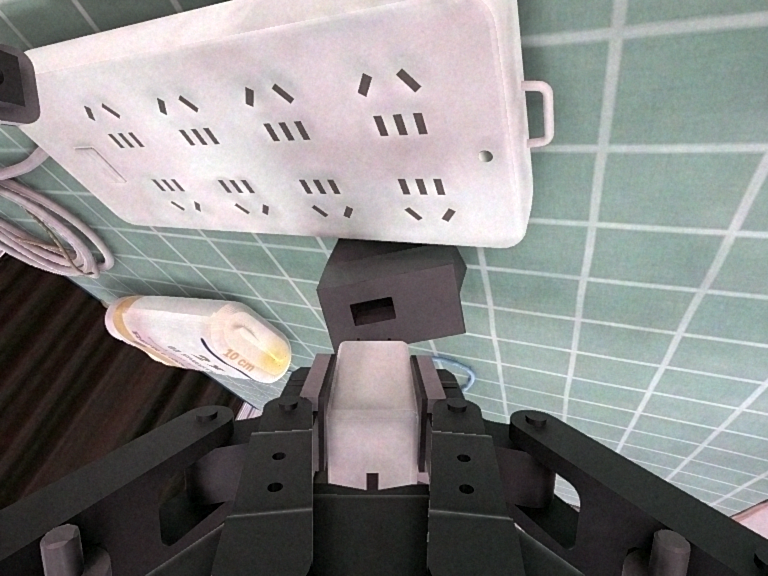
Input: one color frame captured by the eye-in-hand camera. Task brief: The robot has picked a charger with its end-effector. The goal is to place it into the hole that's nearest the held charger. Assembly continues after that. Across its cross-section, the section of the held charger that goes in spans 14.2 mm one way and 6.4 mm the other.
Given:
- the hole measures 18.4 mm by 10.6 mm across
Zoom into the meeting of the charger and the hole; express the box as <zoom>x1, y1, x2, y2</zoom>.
<zoom>290, 260, 480, 450</zoom>
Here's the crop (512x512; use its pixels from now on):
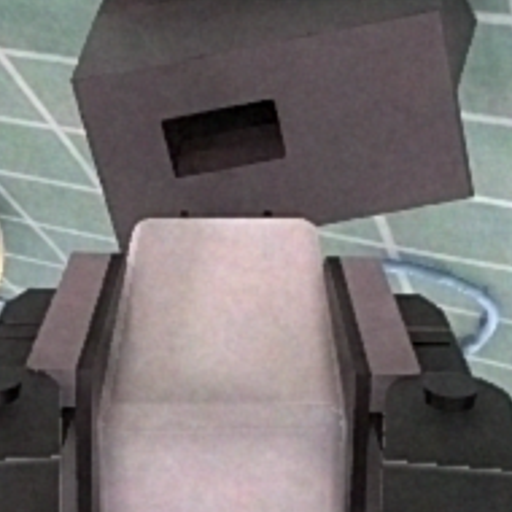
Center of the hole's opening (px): (224, 139)
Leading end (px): (225, 228)
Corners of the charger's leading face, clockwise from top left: (179, 209), (272, 209), (271, 247), (179, 247)
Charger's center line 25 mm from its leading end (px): (224, 306)
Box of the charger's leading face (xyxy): [179, 209, 272, 247]
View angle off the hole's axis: 25.0°
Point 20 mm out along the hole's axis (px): (219, 198)
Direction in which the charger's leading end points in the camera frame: [-0.02, -0.29, 0.96]
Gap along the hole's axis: 10.8 mm
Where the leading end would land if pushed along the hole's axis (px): (227, 196)
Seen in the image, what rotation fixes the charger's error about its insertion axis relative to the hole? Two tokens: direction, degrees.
anticlockwise 12.5
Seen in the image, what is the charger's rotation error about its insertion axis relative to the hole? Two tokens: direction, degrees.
clockwise 12.5
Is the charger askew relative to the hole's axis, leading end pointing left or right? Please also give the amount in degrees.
Left, 1.0°
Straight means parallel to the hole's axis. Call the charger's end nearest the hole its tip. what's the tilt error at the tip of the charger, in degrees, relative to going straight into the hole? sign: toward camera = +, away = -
-5.0°
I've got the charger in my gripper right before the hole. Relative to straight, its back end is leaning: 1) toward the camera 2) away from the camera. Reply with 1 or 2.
1
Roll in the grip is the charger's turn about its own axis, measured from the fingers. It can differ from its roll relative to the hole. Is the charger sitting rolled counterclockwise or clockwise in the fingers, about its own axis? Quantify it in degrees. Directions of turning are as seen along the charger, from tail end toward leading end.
Counterclockwise, 1.0°
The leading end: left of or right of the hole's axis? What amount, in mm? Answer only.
Right, 1.1 mm
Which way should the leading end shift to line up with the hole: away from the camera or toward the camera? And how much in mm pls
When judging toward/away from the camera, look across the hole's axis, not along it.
Toward, 10.1 mm
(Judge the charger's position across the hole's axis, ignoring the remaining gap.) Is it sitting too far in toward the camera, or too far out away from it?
Too far out away from it
